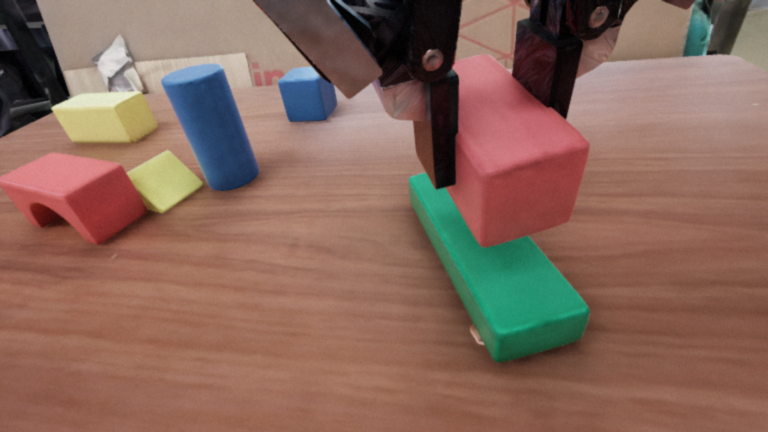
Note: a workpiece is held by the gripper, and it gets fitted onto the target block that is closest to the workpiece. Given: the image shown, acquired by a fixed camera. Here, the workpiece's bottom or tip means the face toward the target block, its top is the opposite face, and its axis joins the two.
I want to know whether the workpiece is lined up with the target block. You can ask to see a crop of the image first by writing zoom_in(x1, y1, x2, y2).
zoom_in(300, 0, 680, 380)
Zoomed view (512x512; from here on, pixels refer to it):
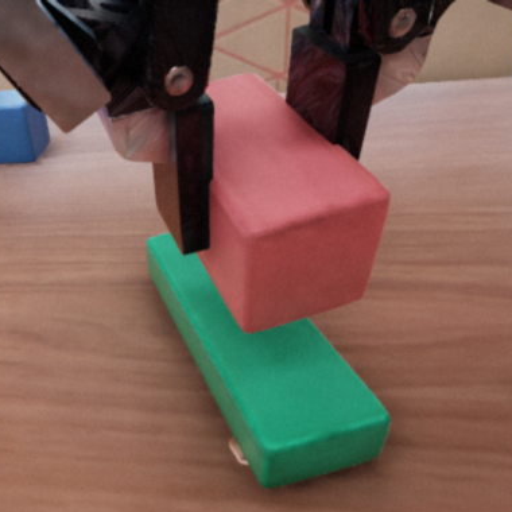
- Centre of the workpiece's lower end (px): [247, 238]
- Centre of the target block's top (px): [240, 304]
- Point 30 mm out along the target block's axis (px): [242, 206]
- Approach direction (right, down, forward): [0.12, 0.80, 0.59]
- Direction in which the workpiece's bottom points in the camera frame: [0.15, 0.69, 0.71]
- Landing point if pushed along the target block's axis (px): [245, 292]
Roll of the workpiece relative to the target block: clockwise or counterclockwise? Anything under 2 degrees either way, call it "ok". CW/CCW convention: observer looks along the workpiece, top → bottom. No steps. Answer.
ok
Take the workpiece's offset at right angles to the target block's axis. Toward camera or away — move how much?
5.5 mm toward the camera.
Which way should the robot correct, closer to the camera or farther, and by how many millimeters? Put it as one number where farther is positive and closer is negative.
-5.5 mm
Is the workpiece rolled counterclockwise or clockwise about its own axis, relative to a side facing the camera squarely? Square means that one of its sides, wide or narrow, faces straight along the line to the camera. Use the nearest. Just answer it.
Counterclockwise
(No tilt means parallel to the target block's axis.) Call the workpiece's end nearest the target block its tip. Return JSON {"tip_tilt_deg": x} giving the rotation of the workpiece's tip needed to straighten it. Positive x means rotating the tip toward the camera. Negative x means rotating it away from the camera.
{"tip_tilt_deg": 9}
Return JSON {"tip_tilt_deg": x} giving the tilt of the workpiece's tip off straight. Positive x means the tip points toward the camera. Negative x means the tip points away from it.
{"tip_tilt_deg": -9}
